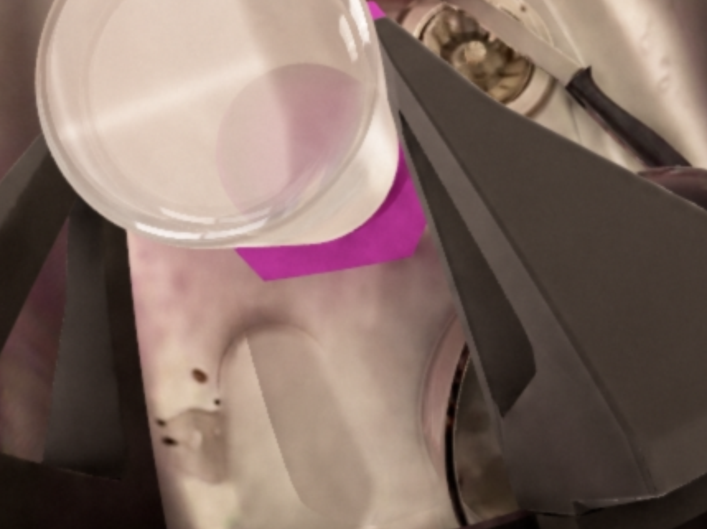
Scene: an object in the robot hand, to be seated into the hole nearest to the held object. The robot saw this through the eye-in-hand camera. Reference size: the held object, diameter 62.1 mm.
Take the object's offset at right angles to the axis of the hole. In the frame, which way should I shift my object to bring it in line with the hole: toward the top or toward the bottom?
bottom
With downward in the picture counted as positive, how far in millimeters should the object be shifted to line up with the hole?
+2.2 mm
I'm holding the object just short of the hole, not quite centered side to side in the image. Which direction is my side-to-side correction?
Rightward.
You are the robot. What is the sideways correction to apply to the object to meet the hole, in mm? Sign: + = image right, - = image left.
+5.0 mm
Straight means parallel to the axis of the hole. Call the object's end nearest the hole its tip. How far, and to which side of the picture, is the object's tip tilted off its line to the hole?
5° to the right
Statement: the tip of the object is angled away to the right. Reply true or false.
true
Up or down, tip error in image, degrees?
Down 17°
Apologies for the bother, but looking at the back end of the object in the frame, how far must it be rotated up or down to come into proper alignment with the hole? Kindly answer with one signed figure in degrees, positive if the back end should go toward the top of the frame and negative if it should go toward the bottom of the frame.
-17°
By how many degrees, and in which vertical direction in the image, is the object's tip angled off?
17° down
